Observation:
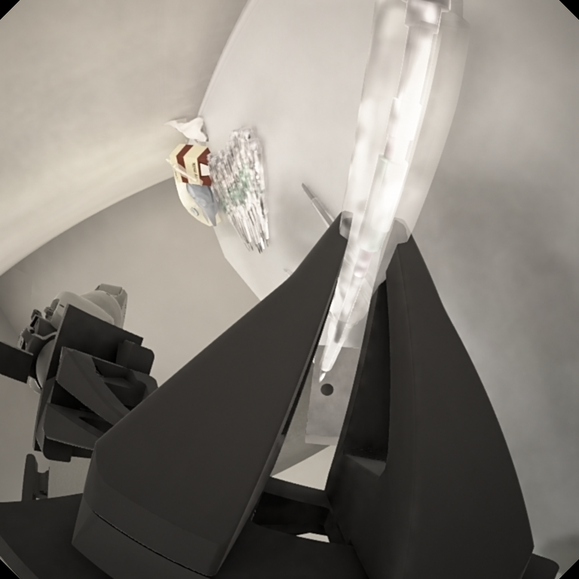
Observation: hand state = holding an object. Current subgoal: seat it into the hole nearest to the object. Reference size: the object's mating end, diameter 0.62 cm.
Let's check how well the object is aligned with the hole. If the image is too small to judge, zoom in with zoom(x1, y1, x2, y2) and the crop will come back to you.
zoom(270, 310, 370, 410)
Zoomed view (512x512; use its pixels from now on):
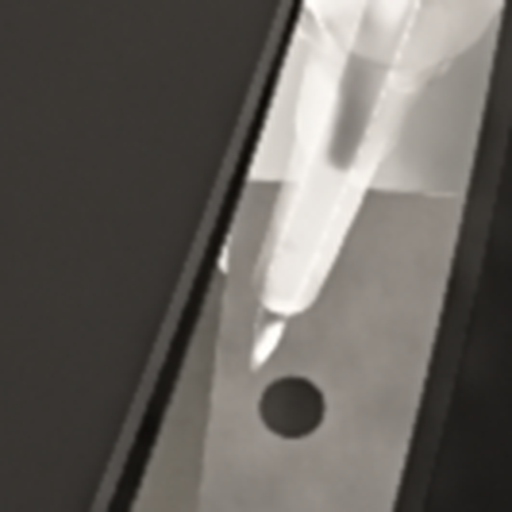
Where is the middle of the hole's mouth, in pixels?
(292, 407)
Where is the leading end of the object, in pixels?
(258, 352)
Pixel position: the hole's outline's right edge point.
(325, 413)
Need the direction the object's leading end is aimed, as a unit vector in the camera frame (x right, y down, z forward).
[-0.05, 0.64, 0.76]
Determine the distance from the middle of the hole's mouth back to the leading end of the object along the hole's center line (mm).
15.2 mm
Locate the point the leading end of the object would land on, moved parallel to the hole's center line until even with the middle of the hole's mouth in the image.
(251, 394)
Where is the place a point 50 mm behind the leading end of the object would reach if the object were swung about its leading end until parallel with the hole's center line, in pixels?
(292, 121)
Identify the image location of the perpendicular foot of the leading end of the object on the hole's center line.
(303, 366)
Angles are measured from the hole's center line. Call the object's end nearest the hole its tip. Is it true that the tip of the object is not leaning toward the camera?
No
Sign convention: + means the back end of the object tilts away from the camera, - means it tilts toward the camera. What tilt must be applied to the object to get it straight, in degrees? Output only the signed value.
-4.7
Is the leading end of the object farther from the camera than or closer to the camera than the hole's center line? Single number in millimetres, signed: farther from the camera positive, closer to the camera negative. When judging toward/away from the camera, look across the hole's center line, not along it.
0.6
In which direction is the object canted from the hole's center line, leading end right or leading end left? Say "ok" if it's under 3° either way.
Left
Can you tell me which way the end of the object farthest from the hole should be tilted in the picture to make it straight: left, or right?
Left
